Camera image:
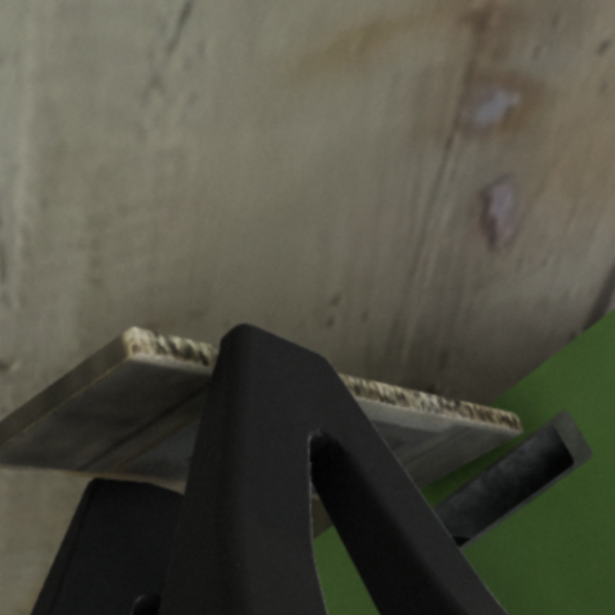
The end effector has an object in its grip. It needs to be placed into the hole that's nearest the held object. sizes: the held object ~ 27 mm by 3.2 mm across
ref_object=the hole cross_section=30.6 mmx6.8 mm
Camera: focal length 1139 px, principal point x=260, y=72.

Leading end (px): x=451, y=460
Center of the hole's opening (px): x=489, y=497
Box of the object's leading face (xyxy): [383, 412, 525, 506]
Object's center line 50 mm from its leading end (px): x=244, y=428
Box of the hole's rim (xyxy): [409, 423, 575, 570]
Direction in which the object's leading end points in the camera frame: [0.64, 0.32, 0.70]
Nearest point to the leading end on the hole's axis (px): x=474, y=495
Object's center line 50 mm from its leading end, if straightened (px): x=241, y=419
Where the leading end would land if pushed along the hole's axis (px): x=466, y=463
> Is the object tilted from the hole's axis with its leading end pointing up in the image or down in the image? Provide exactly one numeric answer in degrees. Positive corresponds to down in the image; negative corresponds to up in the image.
-1
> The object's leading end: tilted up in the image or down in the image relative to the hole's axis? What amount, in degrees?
Up, 1°
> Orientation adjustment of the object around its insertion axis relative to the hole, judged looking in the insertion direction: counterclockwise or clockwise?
counterclockwise
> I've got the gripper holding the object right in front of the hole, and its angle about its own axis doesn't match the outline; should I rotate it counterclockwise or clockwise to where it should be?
Rotate it 7° counterclockwise.
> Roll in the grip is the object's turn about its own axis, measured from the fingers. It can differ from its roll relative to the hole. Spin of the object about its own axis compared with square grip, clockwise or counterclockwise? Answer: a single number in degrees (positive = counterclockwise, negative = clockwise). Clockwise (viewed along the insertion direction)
-4
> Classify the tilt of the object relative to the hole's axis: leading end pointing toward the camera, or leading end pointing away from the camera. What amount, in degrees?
Away, 1°
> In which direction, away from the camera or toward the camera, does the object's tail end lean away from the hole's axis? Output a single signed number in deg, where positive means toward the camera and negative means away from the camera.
1
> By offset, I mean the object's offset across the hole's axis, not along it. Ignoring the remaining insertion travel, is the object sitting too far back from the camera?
Yes.
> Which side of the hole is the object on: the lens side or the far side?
the far side
